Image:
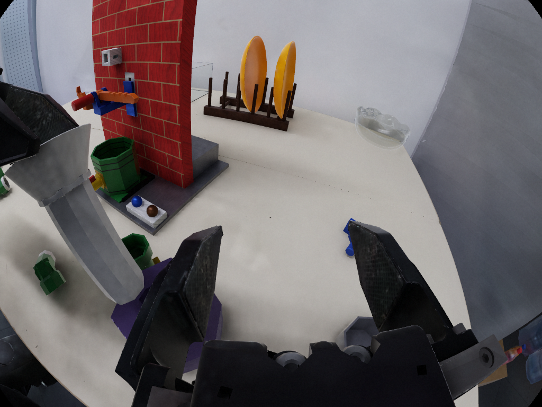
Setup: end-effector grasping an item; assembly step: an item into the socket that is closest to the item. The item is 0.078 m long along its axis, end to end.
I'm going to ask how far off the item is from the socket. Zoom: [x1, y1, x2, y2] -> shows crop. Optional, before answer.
[0, 97, 310, 407]
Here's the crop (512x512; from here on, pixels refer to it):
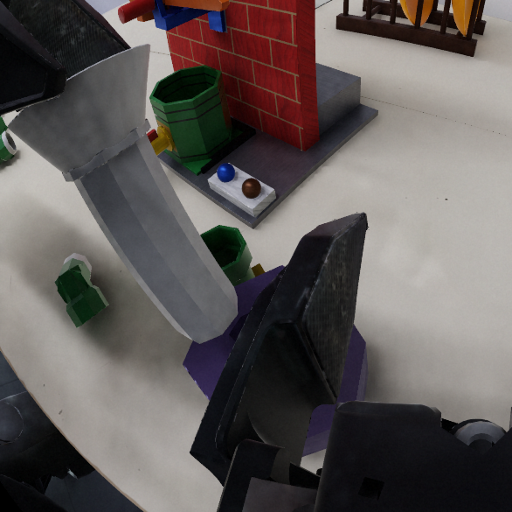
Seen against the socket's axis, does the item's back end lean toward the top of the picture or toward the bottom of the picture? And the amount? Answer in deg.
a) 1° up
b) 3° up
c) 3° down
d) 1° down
b
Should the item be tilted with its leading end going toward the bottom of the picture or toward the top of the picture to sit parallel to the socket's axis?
up
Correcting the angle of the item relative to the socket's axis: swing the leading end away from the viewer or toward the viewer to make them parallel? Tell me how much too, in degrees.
away, 4°
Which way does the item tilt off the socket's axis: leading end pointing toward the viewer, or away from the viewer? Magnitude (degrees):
toward, 4°
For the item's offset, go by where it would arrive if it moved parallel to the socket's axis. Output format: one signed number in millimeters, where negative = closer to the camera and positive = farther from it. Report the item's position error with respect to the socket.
-11.6
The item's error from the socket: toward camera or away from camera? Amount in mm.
Toward camera, 11.6 mm.
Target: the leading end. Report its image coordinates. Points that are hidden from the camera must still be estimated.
x=211, y=317
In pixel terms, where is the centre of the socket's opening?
x=253, y=333
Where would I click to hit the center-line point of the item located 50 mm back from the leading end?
x=121, y=181
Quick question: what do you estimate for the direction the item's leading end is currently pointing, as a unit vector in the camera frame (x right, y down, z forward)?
[0.20, 0.85, 0.49]
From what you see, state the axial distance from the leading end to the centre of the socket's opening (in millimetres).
27.8 mm
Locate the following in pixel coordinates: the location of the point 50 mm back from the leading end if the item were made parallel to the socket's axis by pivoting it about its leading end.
x=116, y=189
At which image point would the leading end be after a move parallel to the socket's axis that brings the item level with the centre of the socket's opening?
x=255, y=362
